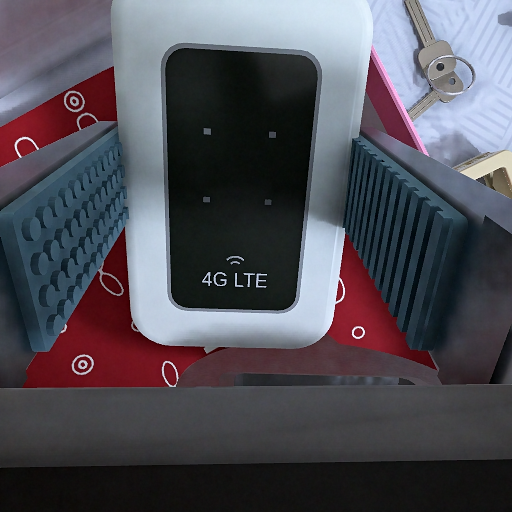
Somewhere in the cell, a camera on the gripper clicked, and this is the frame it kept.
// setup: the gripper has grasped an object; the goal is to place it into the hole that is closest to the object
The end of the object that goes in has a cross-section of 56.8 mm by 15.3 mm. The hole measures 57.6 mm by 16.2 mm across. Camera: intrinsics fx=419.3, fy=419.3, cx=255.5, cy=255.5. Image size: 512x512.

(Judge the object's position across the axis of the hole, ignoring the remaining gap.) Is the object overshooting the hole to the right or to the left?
left

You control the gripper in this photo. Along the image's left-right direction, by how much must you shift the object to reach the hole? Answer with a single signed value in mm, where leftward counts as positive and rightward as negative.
-29.7 mm

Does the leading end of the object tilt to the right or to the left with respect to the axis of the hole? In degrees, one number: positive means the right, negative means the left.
-1

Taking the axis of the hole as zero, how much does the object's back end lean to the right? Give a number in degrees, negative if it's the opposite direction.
1

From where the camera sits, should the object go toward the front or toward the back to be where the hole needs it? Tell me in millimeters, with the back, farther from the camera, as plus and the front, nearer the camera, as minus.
+3.3 mm

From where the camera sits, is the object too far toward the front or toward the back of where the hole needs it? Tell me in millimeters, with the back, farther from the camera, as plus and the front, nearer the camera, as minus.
-3.3 mm

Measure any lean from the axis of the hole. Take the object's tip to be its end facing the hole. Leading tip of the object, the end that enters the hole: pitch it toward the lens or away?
Toward the lens

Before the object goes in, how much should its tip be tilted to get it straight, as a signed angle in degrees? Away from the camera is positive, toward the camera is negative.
-16°

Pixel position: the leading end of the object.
(232, 337)

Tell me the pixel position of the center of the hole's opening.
(327, 385)

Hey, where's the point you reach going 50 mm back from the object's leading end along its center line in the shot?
(238, 170)

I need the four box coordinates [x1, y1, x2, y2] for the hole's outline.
[233, 372, 431, 399]

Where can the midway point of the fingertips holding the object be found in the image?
(237, 169)

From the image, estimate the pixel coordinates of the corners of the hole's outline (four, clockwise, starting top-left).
(233, 372), (408, 377), (431, 399), (233, 394)

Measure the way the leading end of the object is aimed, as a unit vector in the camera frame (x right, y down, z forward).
[-0.05, 0.93, 0.38]

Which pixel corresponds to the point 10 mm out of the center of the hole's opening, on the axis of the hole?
(330, 354)

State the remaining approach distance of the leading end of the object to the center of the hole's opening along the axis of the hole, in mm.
14.0 mm

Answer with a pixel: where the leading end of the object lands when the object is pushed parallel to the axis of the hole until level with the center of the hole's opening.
(230, 382)
